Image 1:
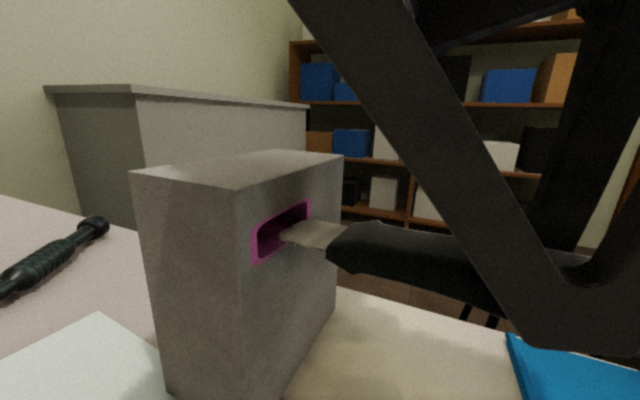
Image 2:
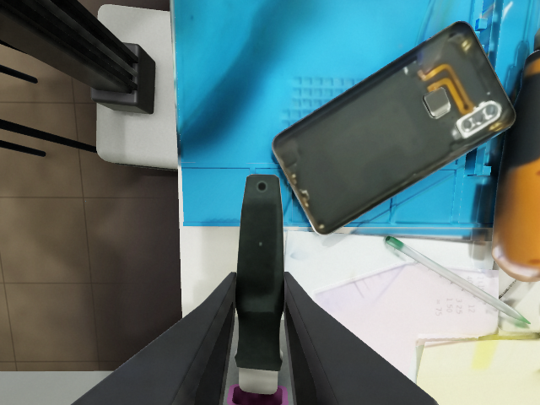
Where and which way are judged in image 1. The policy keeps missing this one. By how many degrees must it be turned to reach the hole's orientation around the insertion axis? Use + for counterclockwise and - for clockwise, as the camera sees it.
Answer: 5°

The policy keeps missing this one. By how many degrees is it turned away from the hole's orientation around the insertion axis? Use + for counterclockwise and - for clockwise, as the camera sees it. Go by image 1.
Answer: -5°

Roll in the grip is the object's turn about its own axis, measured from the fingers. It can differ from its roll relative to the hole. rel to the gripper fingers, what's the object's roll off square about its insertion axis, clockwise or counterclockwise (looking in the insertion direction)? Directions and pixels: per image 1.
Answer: clockwise

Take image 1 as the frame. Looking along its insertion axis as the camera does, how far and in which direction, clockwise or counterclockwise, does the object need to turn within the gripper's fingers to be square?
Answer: It needs to turn 7° counterclockwise in the fingers.

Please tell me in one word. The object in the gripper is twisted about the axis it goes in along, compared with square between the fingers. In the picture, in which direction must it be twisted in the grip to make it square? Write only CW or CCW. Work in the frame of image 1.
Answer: CCW
